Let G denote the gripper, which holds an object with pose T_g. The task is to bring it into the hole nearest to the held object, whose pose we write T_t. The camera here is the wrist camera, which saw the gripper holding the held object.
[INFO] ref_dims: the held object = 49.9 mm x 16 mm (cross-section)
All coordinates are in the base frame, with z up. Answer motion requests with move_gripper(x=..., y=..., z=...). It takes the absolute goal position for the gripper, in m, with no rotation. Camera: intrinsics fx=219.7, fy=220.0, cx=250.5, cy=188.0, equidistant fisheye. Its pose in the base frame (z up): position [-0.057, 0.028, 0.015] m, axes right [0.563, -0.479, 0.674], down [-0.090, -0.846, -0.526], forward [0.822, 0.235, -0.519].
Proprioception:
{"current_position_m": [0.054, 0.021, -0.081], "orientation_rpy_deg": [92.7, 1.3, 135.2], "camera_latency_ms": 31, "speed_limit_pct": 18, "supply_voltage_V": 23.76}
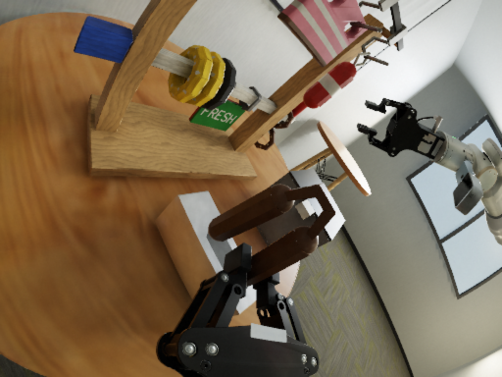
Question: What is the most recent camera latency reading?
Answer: 31 ms
